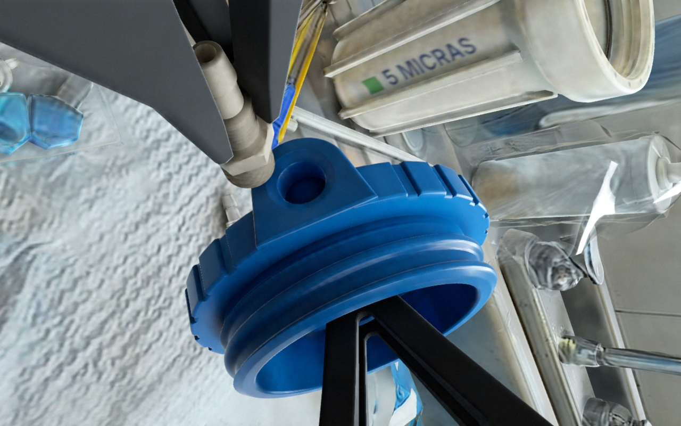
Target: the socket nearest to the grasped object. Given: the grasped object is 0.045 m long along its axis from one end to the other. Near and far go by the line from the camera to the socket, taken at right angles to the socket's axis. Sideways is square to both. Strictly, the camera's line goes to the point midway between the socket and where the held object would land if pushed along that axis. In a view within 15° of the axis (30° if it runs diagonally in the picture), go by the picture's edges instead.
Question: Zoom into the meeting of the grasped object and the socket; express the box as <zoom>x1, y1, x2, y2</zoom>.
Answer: <zoom>120, 0, 380, 260</zoom>
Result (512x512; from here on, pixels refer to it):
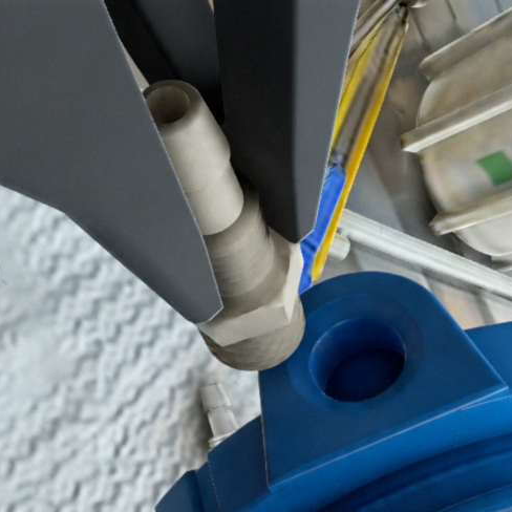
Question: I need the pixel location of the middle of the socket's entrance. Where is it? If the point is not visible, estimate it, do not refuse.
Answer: (353, 351)
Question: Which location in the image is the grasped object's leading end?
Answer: (254, 326)
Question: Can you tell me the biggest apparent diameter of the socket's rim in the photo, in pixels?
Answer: 125 px
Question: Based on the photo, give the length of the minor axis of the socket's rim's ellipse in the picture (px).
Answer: 102 px
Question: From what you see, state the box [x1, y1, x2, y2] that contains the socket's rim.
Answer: [294, 299, 414, 406]
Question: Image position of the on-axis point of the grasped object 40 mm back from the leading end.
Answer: (179, 137)
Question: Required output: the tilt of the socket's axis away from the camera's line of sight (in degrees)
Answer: 35°
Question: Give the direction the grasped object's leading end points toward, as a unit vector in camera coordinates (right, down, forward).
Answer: [0.00, 0.34, 0.94]
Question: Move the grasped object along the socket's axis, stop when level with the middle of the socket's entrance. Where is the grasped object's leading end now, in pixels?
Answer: (274, 358)
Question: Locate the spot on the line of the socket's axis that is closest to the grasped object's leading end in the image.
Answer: (338, 318)
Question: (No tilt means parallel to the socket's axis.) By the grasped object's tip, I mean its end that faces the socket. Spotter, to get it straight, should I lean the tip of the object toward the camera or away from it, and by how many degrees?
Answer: Toward the camera, 12°
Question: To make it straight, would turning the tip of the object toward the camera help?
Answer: Yes
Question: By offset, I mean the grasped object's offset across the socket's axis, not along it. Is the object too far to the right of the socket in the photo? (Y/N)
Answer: N
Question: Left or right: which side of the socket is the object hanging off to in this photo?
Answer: left
